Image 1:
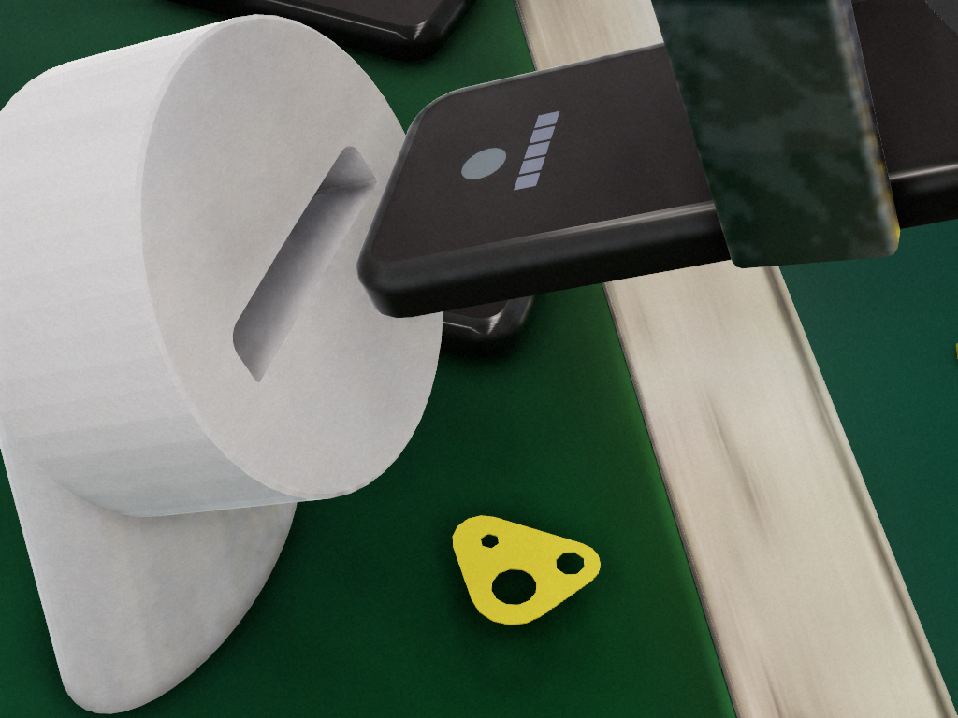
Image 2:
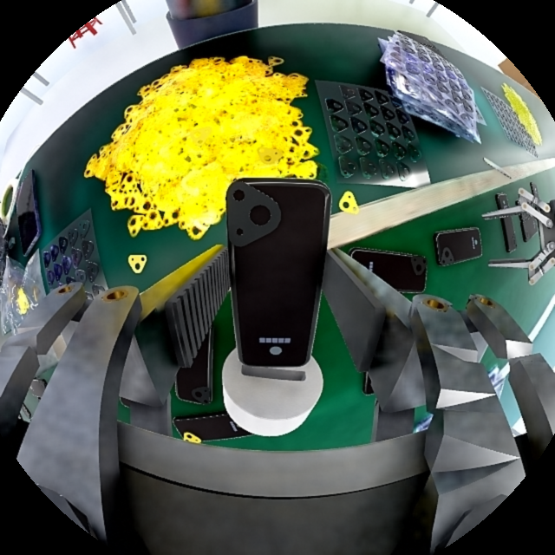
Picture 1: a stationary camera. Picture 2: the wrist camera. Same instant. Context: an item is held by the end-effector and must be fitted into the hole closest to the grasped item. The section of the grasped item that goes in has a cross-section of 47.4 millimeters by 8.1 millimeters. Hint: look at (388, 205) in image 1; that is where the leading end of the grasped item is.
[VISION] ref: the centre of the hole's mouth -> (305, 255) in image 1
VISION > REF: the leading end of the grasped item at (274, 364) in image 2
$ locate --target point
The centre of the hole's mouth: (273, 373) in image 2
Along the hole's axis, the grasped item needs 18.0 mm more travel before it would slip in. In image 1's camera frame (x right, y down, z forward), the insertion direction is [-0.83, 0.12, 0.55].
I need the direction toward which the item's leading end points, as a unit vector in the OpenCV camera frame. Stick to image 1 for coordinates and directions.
[-0.89, 0.15, 0.43]
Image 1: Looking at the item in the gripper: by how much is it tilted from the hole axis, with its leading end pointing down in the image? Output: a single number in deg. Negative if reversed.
+1
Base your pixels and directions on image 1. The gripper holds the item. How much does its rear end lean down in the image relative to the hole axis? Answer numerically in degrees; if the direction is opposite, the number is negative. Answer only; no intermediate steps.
-1
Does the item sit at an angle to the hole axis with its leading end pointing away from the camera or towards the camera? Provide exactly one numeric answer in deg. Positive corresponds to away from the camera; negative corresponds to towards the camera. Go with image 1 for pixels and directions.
-8
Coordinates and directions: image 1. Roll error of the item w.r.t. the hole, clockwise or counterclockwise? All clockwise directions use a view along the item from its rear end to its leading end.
counterclockwise
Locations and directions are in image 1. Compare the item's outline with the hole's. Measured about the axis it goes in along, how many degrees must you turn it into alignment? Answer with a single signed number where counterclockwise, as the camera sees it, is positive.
-2 degrees
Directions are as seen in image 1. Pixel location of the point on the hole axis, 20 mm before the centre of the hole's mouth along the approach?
(408, 236)
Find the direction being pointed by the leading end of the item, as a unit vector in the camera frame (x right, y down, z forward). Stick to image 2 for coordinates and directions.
[-0.03, 0.89, 0.45]
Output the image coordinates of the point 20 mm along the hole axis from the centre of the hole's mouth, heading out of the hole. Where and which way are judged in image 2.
(277, 357)
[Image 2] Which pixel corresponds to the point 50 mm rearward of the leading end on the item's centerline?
(275, 303)
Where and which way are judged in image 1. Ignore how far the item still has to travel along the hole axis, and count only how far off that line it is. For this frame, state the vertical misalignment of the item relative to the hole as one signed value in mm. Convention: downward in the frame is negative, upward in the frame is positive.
+5 mm
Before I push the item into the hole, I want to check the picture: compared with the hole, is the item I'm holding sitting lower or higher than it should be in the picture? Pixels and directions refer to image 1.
higher
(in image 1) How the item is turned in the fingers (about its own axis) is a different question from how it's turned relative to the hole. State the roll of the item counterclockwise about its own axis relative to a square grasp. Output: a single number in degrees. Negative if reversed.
+1
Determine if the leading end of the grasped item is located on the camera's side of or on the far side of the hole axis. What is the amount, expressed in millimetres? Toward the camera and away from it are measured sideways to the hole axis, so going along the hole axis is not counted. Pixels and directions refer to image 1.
camera's side, 1 mm
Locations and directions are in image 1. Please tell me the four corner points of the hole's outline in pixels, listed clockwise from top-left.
(349, 136), (377, 181), (258, 384), (225, 337)
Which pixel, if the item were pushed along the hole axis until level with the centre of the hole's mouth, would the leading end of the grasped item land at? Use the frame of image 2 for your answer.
(270, 378)
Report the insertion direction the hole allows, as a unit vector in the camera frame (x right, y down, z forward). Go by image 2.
[-0.15, 0.85, 0.50]
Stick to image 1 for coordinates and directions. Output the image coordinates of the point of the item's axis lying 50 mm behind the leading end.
(695, 142)
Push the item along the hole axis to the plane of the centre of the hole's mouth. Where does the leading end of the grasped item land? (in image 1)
(296, 223)
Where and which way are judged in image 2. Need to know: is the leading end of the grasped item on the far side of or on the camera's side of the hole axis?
camera's side
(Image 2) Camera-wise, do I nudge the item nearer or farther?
farther
